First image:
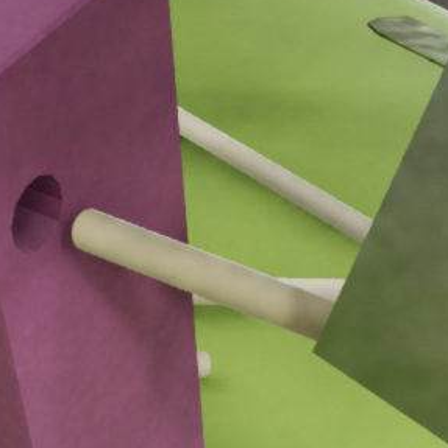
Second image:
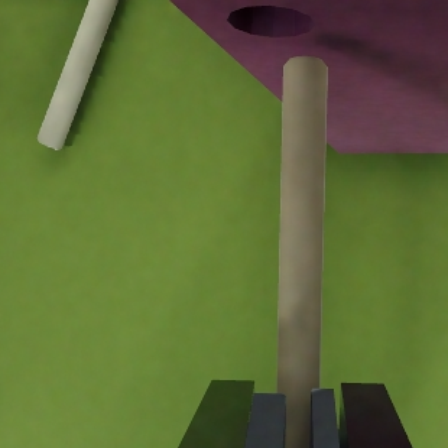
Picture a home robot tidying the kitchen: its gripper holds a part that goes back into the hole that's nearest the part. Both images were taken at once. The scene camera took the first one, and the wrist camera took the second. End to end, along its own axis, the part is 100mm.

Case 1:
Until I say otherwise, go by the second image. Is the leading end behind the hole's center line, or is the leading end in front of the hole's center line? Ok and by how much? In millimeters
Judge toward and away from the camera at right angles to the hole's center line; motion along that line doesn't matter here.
Behind, 1 mm

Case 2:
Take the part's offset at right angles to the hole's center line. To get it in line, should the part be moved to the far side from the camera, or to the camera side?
To the camera side, 1 mm.

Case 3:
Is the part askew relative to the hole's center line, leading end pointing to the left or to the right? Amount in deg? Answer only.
Left, 1 degree

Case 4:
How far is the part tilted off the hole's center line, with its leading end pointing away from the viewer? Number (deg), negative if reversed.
0

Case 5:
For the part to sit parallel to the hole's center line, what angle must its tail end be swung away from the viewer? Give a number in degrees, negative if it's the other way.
0
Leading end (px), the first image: x=81, y=227
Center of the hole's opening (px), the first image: x=37, y=214
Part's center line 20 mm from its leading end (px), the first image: x=256, y=294
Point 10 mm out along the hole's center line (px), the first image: x=122, y=248
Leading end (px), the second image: x=305, y=61
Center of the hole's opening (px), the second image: x=271, y=22
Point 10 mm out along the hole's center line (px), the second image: x=266, y=132
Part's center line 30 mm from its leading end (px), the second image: x=298, y=379
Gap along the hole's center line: 3 mm
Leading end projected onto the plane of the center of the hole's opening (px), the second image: x=307, y=30
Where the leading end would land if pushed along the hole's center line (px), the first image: x=57, y=217
